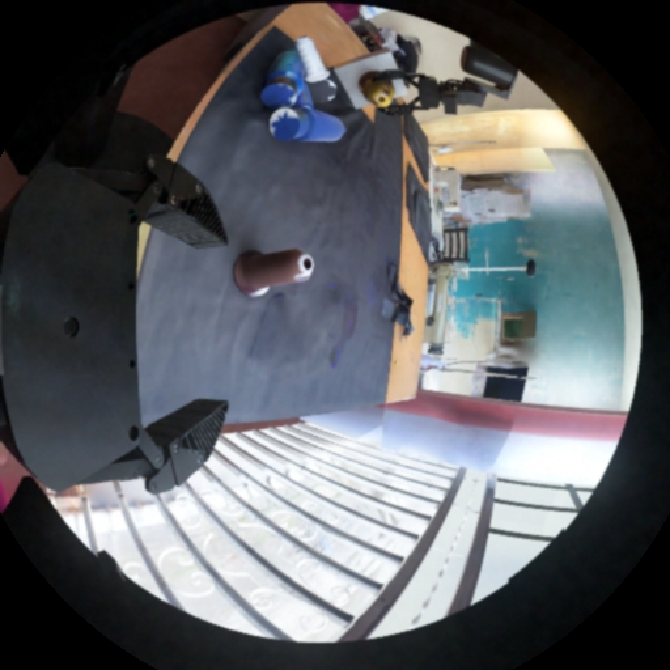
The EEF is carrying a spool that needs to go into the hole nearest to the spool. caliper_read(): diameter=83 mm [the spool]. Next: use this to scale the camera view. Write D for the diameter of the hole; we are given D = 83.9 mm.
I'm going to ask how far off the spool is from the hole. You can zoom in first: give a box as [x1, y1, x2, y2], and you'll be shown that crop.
[310, 10, 450, 150]
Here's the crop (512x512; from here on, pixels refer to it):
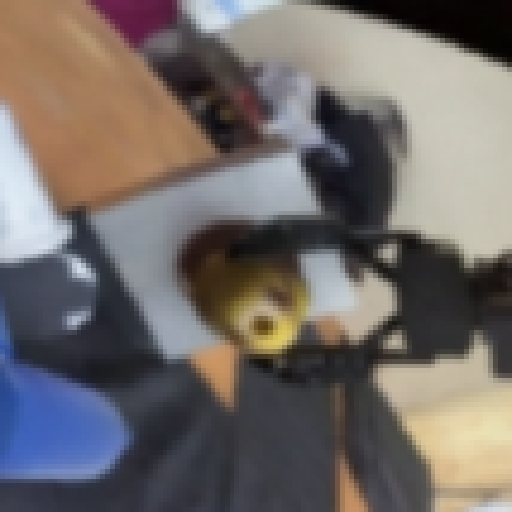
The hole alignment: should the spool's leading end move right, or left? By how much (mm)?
Hard to tell from this view: probably between 13 mm left and 2 mm right. I'd look again from closer, or from another side.
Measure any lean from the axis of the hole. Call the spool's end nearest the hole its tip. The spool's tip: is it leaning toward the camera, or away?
away
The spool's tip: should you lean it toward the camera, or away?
toward
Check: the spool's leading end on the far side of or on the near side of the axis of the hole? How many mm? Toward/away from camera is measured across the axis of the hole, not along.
Hard to tell from this view: probably between 7 mm to the far side and 25 mm to the far side. I'd look again from closer, or from another side.
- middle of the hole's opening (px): [238, 271]
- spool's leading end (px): [250, 295]
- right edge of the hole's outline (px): [295, 261]
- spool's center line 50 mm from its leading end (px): [256, 311]
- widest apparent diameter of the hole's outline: 115 px
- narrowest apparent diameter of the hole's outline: 94 px
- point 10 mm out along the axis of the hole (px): [240, 275]
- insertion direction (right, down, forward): [0.03, -0.95, 0.31]
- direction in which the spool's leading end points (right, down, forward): [0.05, -0.92, 0.39]
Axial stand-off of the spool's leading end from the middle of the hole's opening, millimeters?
Can't tell exactly at this size: about 0 to 64 mm. A closer look would help.
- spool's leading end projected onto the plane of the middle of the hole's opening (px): [246, 283]
